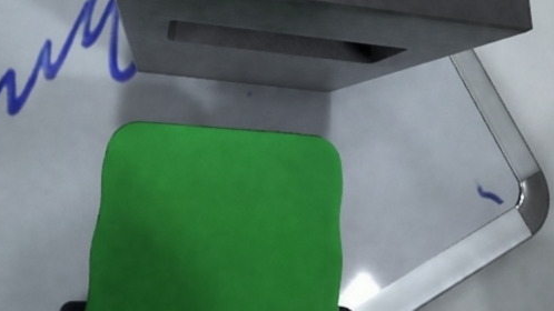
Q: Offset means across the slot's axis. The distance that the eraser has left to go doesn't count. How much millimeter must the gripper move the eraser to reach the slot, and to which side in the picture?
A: 12.9 mm to the right
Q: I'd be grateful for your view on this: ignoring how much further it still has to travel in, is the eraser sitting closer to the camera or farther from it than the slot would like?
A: farther
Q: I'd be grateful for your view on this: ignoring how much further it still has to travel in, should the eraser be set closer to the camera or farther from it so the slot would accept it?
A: closer
